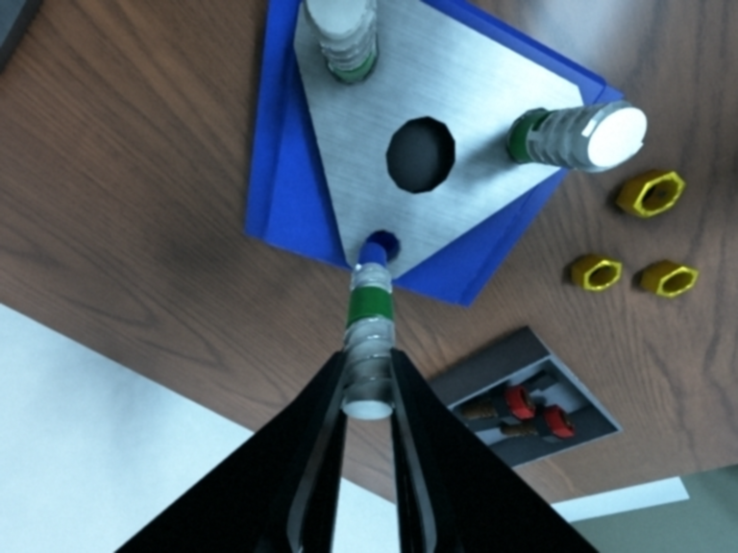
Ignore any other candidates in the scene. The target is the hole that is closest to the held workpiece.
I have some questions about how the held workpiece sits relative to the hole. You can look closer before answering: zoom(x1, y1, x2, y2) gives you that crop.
zoom(290, 200, 440, 350)
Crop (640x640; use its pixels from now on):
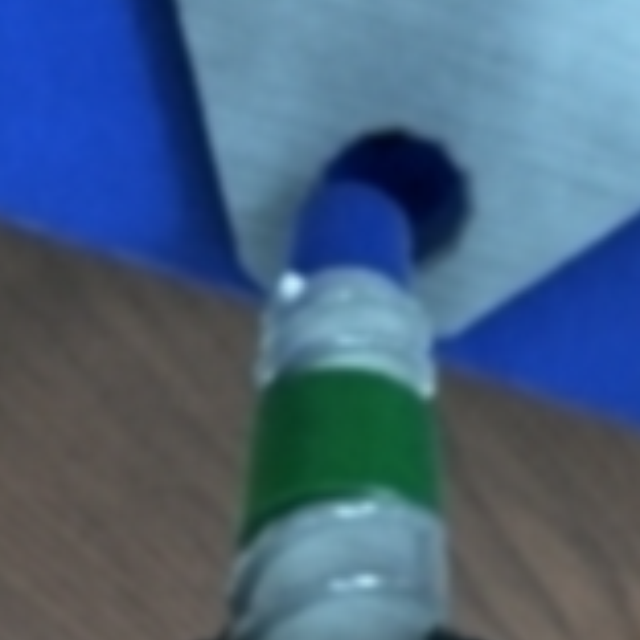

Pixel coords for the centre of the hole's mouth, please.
(391, 205)

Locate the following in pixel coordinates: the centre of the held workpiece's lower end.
(349, 220)

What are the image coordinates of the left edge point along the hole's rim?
(311, 207)

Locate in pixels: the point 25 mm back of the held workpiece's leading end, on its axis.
(346, 343)

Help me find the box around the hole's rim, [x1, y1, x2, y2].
[313, 130, 470, 274]

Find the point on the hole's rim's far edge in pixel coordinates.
(392, 275)

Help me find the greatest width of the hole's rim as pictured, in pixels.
158

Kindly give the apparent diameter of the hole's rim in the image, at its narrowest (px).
144

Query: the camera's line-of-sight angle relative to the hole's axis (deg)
24

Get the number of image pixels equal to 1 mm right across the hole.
7.1

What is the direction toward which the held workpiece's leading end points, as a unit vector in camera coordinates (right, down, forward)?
[0.03, -0.66, 0.75]

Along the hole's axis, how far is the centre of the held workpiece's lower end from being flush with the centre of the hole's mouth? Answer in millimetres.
5.7 mm

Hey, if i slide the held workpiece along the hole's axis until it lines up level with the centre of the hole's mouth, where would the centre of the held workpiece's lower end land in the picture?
(350, 204)

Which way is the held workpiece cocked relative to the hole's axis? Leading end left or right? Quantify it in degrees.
1° right

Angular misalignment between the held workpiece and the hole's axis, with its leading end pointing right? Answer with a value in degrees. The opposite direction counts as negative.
1

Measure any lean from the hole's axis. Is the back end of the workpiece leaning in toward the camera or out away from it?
away

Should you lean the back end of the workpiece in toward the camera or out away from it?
toward
